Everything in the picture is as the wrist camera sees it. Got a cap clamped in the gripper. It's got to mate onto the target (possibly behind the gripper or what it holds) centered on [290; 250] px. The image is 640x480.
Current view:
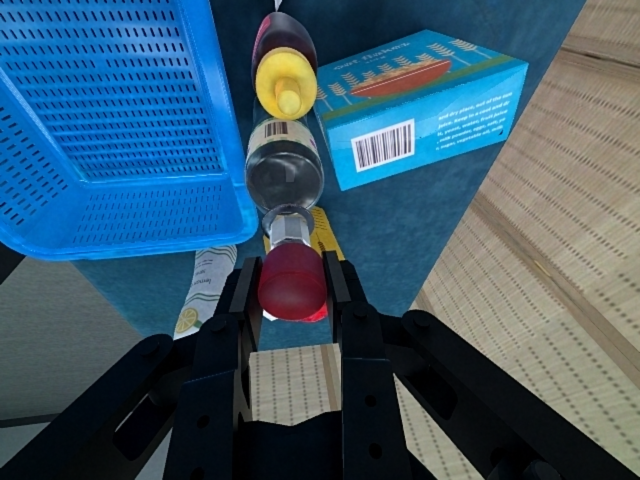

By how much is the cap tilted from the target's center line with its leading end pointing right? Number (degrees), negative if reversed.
+4
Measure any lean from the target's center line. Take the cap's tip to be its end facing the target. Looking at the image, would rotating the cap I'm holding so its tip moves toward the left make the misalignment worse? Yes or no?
No
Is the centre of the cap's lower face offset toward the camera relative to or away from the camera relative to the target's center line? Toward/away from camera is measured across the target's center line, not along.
Toward
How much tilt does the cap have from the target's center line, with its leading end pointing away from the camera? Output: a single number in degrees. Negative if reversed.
+14
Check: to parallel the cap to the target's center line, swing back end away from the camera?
Yes
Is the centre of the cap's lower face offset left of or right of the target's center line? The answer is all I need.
Right
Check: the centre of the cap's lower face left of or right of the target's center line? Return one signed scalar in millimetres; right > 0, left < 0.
+0.9
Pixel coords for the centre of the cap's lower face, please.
(293, 268)
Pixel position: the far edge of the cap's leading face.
(294, 291)
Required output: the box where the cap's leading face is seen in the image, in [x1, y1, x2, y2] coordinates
[262, 242, 323, 291]
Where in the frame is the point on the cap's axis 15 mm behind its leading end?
(292, 288)
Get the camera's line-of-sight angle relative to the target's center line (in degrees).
47
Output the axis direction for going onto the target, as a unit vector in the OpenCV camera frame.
[-0.14, -0.71, 0.70]
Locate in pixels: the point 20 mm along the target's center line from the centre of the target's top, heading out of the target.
(292, 278)
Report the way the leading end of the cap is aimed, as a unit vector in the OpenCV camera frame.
[-0.07, -0.51, 0.86]
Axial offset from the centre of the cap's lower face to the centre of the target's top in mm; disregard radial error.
22.7 mm
